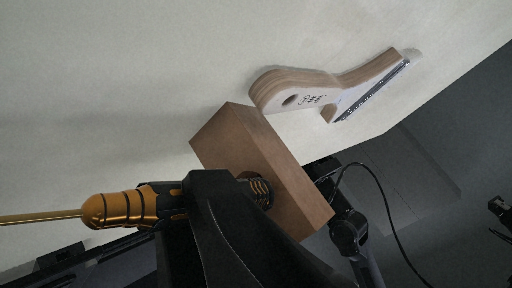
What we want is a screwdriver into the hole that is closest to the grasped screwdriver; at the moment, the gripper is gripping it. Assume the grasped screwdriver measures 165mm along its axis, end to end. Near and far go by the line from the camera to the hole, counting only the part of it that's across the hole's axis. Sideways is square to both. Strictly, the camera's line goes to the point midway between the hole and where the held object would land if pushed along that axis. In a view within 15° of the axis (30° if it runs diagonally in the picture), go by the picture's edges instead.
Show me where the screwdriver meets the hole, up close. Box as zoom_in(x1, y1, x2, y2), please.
zoom_in(130, 80, 320, 270)
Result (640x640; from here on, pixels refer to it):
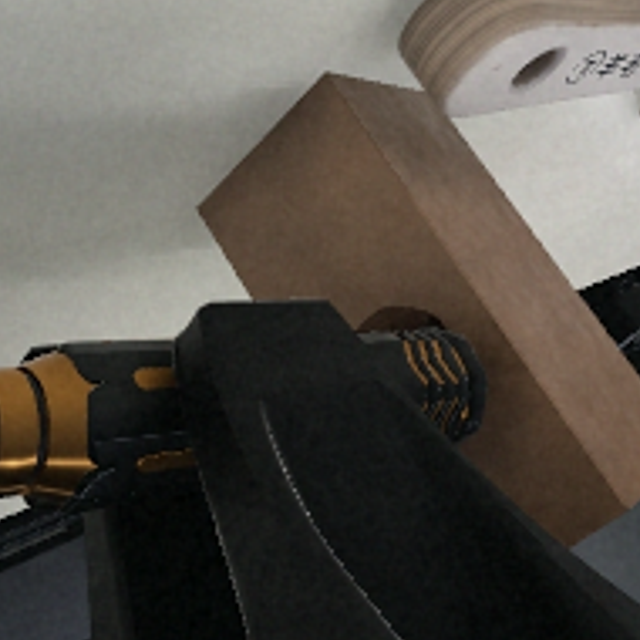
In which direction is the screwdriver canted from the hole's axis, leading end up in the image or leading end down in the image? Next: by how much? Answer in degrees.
Down, 9°
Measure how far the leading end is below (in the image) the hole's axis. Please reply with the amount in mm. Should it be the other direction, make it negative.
+4.0
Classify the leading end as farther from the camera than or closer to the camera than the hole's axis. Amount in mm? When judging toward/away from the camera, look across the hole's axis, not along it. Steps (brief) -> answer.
Leading end at [442, 388], hole at [403, 375]
Gap along the axis ≈ 4.7 mm
Pushed straight in, it lands at [456, 383]
Its miss has a component of 47.2 px closer to the camera
Scale that way ≈ 5.21 px/mm
Offset = 47.2 / 5.21 = 9.1 mm
Answer: Closer, 9.1 mm
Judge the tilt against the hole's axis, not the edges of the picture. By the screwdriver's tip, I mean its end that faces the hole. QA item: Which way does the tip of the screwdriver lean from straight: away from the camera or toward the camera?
The tip leans 10° toward the camera.
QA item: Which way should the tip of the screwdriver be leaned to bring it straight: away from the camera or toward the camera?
The tip should be leaned 10° away from the camera.
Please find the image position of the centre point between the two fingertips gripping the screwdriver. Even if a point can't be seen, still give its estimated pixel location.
[212, 382]
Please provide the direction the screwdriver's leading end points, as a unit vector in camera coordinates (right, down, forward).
[0.66, 0.07, 0.75]
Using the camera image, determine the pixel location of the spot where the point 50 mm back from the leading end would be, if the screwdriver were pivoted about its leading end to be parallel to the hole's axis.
[237, 464]
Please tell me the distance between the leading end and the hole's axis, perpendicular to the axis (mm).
9.9 mm
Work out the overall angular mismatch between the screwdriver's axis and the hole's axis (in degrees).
14°
